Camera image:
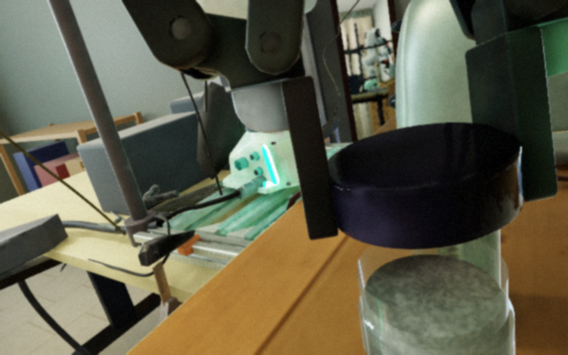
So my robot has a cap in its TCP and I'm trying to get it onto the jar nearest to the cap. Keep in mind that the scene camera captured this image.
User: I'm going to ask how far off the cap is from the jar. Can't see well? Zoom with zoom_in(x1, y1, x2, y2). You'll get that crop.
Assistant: zoom_in(270, 85, 540, 355)
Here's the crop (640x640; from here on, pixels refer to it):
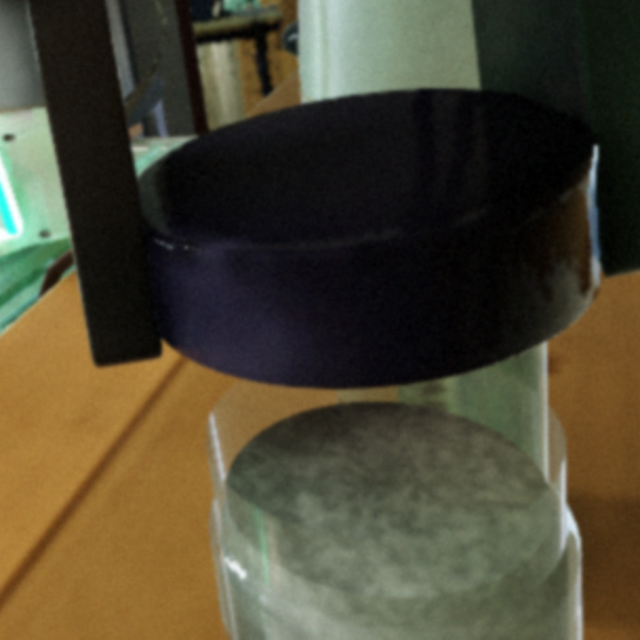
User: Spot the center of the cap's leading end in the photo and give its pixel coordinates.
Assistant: (355, 271)
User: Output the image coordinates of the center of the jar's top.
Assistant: (378, 484)
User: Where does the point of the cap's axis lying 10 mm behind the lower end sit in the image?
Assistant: (342, 184)
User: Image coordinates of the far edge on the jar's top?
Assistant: (370, 400)
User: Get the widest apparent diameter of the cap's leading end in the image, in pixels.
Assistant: 459 px
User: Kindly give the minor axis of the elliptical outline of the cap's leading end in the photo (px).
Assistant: 200 px
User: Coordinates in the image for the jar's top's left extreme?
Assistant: (224, 482)
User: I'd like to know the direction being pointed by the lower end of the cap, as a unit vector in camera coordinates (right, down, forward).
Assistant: [0.25, 0.91, 0.34]
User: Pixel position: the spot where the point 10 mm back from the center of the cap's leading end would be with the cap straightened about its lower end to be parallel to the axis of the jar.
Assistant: (347, 182)
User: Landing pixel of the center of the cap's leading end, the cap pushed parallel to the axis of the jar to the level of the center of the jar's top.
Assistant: (376, 508)
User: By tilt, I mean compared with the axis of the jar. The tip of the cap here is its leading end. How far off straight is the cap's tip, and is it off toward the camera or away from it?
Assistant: 2°, away from the camera
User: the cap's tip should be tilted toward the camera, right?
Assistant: yes
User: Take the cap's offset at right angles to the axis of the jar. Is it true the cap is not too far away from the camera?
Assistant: Yes
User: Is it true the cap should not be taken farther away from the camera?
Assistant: No
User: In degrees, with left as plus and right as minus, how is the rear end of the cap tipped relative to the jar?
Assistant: +3°
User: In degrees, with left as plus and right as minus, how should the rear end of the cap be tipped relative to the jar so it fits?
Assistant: -3°
